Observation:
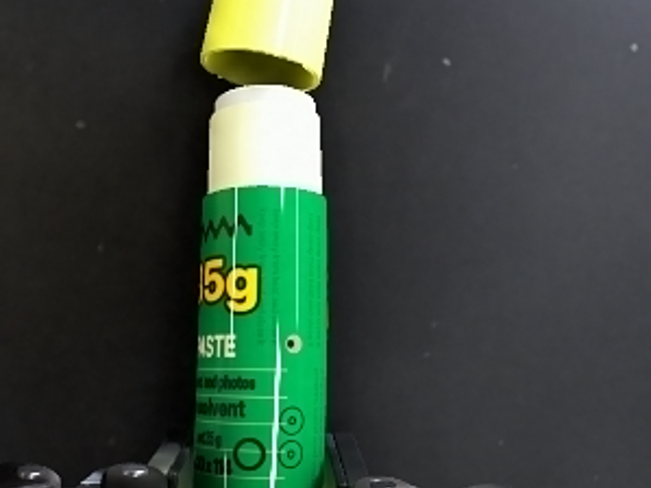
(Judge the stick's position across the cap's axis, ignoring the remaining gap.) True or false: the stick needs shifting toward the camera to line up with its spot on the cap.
True
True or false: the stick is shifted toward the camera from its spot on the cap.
False
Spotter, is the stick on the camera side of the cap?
No
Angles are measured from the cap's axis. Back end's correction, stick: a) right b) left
b
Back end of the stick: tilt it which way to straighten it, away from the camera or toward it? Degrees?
Away from the camera, 6°
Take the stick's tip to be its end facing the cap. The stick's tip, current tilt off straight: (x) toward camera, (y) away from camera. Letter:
y
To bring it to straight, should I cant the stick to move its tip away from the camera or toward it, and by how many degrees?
Tip toward the camera, 6°
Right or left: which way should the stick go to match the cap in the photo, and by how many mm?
Left, 2.7 mm
